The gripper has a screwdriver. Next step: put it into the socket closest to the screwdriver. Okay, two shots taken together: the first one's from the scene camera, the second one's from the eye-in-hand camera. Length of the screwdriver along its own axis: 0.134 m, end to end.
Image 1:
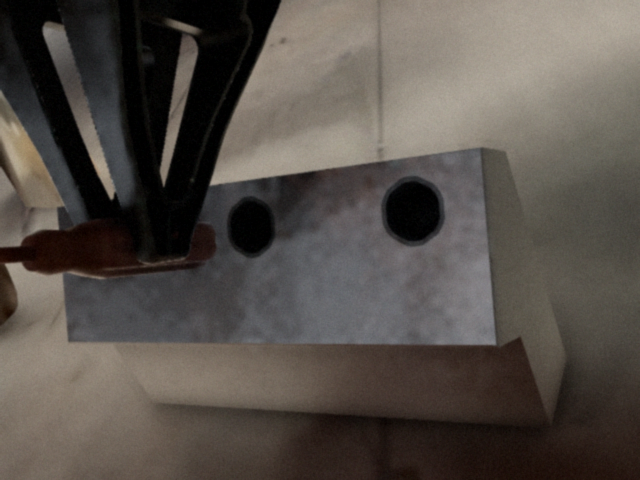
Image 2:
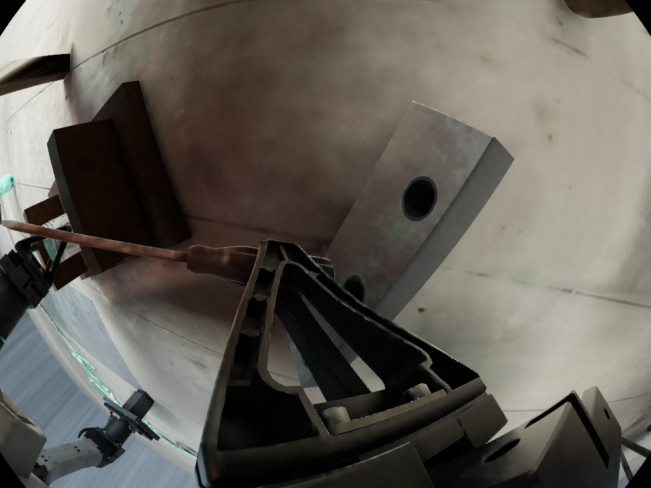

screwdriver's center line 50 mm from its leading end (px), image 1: (50, 252)
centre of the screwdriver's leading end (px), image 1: (201, 241)
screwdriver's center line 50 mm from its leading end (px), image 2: (202, 260)
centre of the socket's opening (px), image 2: (352, 294)
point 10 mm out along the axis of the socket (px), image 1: (228, 228)

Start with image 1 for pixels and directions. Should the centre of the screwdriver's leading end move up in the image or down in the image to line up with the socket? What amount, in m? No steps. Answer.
up, 0.0033 m
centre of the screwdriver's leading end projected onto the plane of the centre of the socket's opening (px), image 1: (234, 239)
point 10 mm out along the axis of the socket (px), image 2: (333, 293)
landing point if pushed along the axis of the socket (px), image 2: (356, 279)
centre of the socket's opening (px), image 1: (250, 227)

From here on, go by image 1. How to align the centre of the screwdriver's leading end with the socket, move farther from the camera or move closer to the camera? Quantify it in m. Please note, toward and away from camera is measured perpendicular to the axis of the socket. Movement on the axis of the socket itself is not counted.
closer, 0.0063 m
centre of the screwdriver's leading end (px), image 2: (329, 276)
